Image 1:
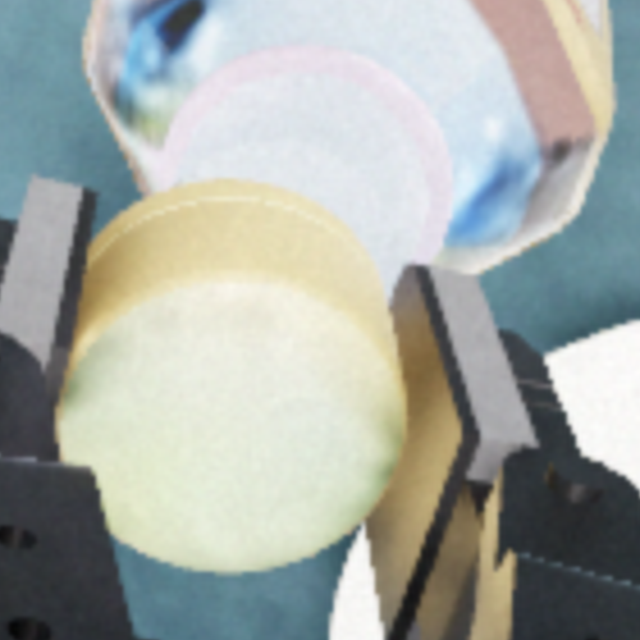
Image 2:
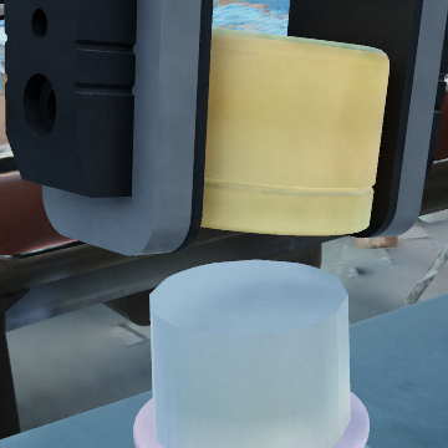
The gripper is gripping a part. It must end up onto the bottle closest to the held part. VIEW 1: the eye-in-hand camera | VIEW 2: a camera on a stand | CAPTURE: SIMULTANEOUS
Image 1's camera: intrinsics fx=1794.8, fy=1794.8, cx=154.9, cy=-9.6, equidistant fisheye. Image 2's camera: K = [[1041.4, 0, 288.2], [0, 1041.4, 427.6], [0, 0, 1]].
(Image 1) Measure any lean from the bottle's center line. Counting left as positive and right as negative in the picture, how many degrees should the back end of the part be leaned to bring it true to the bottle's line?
12°

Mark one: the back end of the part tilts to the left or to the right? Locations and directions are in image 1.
right

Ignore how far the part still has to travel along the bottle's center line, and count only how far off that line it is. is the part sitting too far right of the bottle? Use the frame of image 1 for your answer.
no

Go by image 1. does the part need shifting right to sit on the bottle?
yes

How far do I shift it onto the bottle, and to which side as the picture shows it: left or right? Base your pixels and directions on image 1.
2 mm to the right

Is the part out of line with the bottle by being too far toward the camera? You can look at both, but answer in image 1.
No

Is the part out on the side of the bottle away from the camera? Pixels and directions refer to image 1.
Yes
